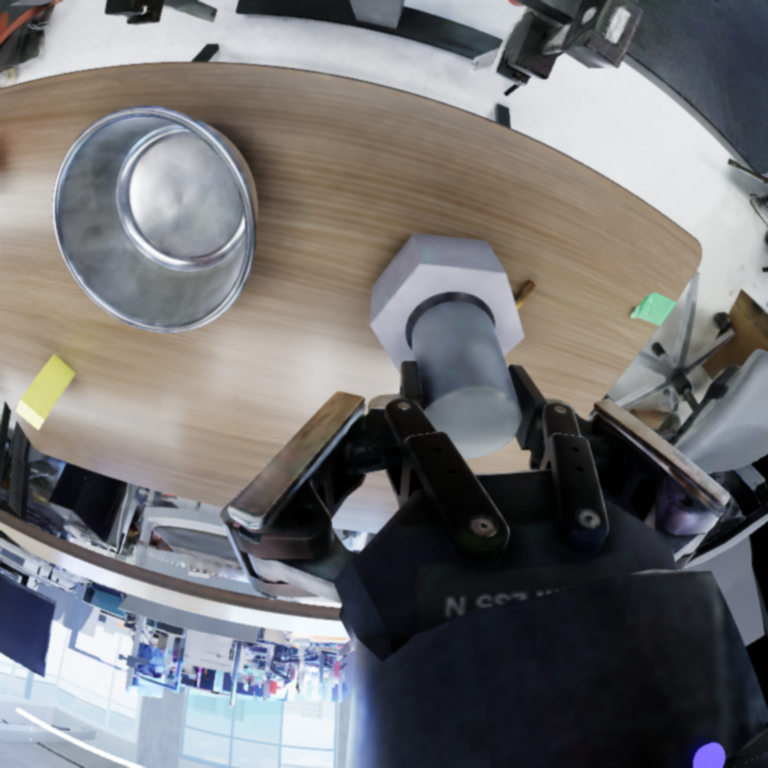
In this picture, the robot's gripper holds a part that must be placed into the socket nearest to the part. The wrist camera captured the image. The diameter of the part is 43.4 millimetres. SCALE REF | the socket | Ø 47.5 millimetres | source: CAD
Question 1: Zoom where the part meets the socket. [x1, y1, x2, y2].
[370, 230, 570, 430]
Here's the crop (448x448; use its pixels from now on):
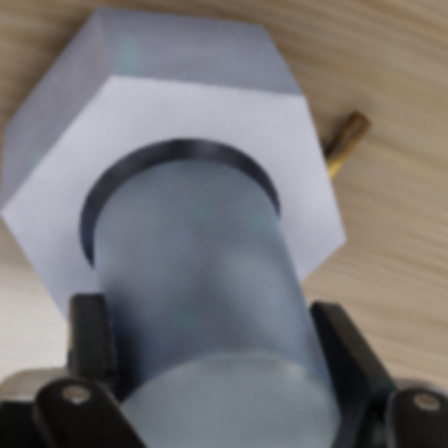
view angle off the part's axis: 36 degrees
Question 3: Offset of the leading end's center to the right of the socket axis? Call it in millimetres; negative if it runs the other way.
0.6
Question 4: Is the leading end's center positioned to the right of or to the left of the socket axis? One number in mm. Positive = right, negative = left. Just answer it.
0.6
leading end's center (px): [186, 239]
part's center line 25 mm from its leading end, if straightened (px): [203, 310]
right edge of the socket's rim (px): [280, 204]
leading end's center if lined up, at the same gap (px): [182, 231]
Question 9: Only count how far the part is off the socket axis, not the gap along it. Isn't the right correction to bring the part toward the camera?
Yes
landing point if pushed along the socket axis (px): [185, 234]
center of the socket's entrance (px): [181, 226]
